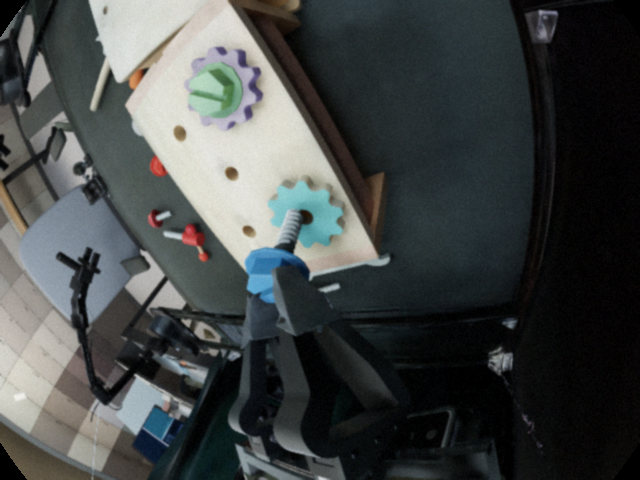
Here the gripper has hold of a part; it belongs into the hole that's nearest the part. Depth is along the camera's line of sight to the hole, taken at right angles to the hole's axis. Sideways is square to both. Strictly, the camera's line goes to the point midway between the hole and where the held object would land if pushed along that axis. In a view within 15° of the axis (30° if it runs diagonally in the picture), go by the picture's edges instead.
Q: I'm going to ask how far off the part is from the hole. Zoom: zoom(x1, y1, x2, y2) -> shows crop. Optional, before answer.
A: zoom(240, 140, 350, 250)
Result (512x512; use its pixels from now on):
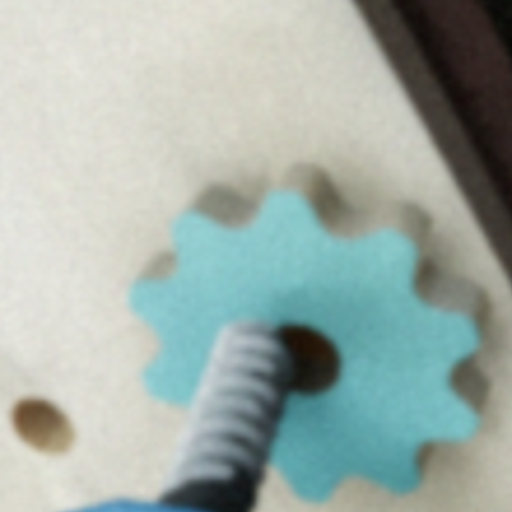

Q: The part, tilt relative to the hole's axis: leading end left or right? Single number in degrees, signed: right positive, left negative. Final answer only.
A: -8

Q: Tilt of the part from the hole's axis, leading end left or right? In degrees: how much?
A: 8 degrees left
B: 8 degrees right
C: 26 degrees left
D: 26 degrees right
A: A

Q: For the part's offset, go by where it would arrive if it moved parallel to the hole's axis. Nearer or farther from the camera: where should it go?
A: farther

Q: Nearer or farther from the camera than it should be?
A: nearer

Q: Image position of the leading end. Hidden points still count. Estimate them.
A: (253, 347)

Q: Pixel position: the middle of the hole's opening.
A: (300, 360)

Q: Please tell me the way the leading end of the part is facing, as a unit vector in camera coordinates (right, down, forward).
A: [0.14, -0.70, 0.70]

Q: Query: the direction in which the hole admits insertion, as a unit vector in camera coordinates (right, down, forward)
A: [0.26, -0.63, 0.74]

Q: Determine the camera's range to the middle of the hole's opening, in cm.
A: 17.1 cm

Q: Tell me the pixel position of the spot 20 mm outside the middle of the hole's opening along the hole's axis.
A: (253, 447)

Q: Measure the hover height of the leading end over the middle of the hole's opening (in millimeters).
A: 4.3

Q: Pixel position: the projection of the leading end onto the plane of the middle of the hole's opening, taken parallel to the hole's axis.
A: (264, 330)

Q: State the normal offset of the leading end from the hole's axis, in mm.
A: 6.7
